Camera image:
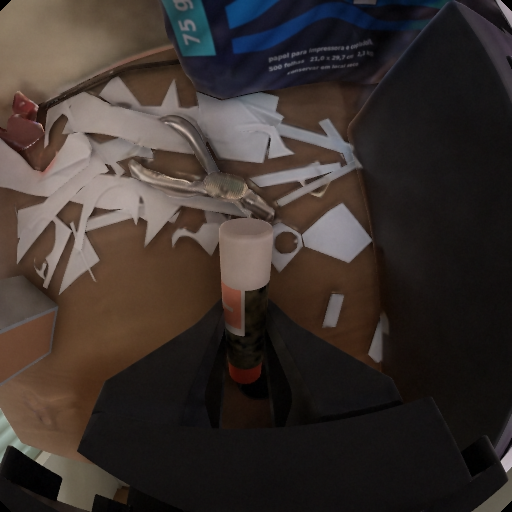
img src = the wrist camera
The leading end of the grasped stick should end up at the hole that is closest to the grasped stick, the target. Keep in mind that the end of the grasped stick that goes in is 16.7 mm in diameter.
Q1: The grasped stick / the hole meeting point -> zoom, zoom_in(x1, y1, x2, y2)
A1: zoom_in(170, 290, 310, 430)
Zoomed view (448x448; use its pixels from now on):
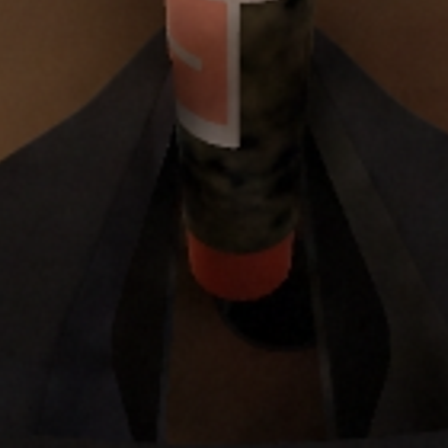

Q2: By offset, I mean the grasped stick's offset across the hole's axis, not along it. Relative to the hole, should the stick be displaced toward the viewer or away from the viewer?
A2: Toward the viewer

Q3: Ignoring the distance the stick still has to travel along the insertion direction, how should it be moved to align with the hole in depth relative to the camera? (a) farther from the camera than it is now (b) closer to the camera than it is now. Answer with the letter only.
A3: b

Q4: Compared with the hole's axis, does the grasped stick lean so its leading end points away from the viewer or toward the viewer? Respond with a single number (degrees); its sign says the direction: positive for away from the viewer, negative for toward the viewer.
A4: -4

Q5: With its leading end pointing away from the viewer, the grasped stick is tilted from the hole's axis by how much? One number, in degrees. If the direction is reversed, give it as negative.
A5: -4

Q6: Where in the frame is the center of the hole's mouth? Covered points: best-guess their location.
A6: [283, 292]

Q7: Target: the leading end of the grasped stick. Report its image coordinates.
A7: [240, 261]

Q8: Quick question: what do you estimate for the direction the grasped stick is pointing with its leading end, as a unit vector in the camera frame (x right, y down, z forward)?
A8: [-0.03, 0.88, 0.48]

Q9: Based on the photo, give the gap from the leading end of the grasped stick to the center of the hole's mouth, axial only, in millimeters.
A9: 0.9 mm

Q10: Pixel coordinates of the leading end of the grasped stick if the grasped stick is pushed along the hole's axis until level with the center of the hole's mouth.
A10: [240, 264]

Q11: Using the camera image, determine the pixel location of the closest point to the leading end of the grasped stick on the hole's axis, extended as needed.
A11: [283, 290]
